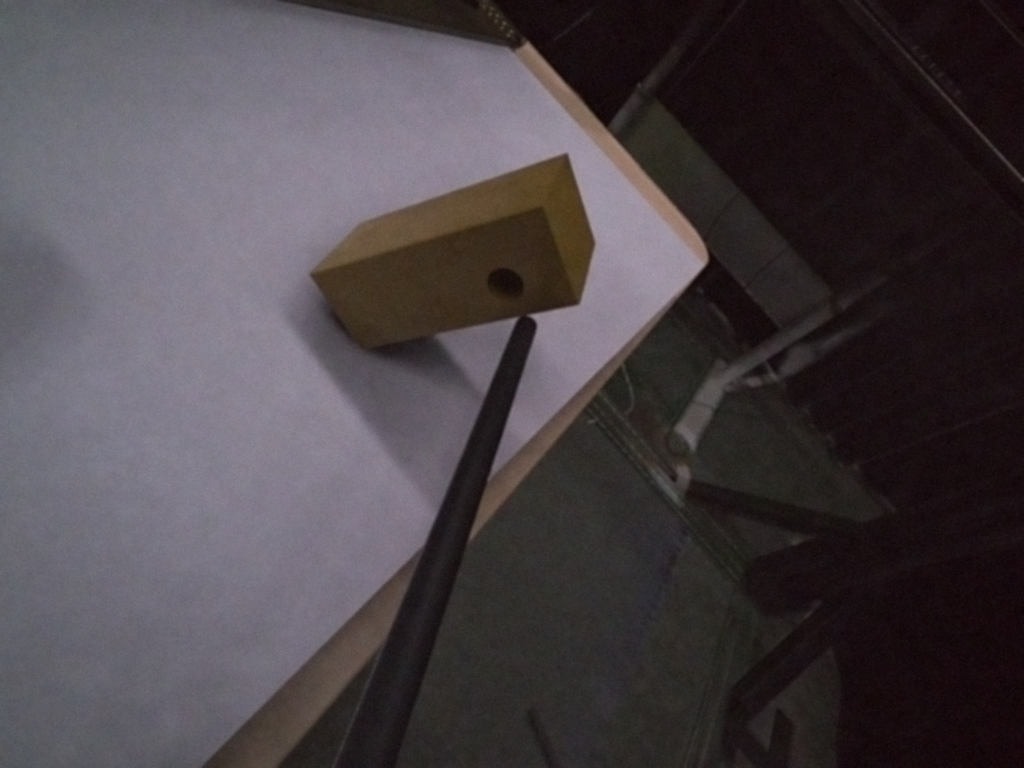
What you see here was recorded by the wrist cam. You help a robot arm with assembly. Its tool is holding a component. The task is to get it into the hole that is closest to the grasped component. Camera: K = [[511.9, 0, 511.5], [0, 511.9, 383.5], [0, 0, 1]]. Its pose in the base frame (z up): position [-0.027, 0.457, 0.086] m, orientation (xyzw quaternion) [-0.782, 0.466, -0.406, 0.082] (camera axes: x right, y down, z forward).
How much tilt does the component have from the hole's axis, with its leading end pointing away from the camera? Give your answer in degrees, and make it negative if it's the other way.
1
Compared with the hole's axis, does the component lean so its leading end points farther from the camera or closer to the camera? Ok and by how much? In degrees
1° farther
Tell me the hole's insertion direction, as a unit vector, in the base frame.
[1.00, 0.00, 0.00]
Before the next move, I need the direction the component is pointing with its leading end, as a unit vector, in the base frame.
[1.00, 0.00, -0.02]
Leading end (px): (527, 322)
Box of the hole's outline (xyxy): [487, 268, 524, 301]
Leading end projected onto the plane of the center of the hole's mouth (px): (529, 317)
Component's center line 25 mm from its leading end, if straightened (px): (489, 424)
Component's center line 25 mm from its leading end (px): (490, 423)
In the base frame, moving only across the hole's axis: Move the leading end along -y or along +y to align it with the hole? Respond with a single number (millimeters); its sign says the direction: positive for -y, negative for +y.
-6.9
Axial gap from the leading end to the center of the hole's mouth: 1.6 mm
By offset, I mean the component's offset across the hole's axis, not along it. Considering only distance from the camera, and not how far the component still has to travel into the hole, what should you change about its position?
Move it closer to the camera
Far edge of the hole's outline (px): (499, 299)
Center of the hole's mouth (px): (505, 285)
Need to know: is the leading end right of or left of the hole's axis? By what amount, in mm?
6.0 mm right
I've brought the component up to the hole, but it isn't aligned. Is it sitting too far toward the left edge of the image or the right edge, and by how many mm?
The right edge, 6.0 mm
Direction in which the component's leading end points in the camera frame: [0.23, -0.65, 0.72]
